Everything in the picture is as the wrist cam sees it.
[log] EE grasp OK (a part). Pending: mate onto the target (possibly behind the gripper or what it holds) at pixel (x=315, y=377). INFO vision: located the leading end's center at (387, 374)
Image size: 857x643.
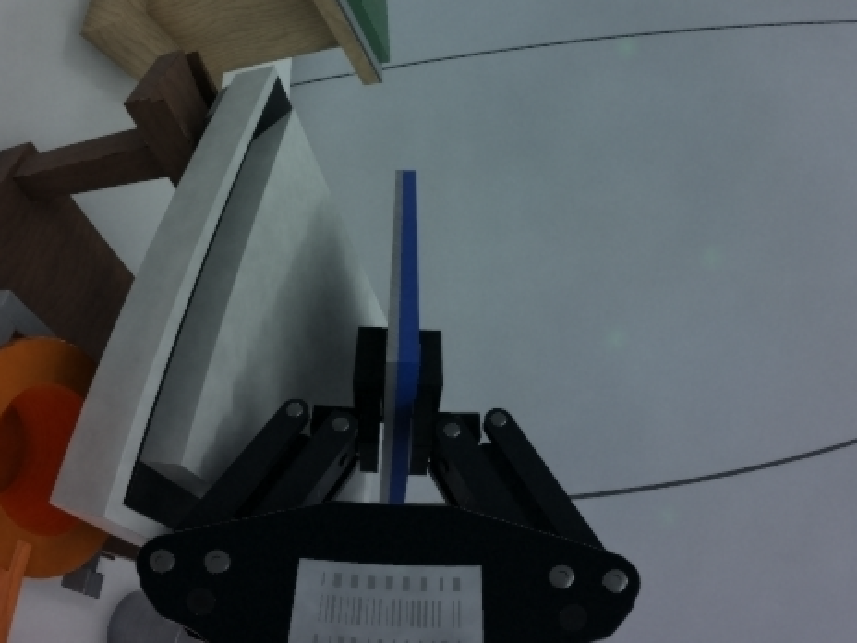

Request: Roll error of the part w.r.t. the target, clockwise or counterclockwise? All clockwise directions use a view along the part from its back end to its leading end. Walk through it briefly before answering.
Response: Across its leading end, its midline runs from (380, 493) to (391, 289)
Matched to the target, that would run from (379, 511) to (392, 264)
So it's rolled about 16° clockwise
=> clockwise

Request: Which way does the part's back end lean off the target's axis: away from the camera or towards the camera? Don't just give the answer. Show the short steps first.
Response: If it were straight, the part would be seen about 76° from end-on
It's seen about 90° from end-on
Its back end leans 90 - 76 = 14° away from the camera, so its leading end points towards the camera
=> away

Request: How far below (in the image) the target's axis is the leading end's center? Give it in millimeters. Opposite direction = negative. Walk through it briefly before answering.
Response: Leading end at (387, 374), target at (315, 377)
Gap along the axis ≈ 20.2 mm
Pushed straight on, it lands at (329, 376)
Its miss has a component of 1.4 px up in the image
Scale that way ≈ 2.99 px/mm
Offset = 1.4 / 2.99 = 0.5 mm
=> -0.5

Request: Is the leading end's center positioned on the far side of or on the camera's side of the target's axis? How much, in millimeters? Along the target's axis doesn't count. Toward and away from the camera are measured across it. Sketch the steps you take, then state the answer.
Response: Leading end at (387, 374), target at (315, 377)
Gap along the axis ≈ 20.2 mm
Pushed straight on, it lands at (329, 376)
Its miss has a component of 13.5 px away from the camera
Scale that way ≈ 1.09 px/mm
Offset = 13.5 / 1.09 = 12.4 mm
=> 12.4 mm to the far side

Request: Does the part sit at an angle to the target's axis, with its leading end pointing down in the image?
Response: no

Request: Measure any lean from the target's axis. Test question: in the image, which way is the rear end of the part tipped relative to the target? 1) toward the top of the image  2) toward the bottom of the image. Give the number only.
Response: 2

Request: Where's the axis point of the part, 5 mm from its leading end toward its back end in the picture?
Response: (402, 374)

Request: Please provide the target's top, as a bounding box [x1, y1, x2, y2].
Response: [104, 62, 388, 614]

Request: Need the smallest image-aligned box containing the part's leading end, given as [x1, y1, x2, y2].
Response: [376, 169, 395, 569]

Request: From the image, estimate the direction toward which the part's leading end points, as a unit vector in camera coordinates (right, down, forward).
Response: [-1.00, -0.04, 0.05]

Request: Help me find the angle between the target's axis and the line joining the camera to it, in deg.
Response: 68

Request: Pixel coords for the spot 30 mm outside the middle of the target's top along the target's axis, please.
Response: (408, 374)

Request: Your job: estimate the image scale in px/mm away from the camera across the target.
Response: 1.2

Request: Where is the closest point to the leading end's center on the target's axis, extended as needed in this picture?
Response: (376, 375)
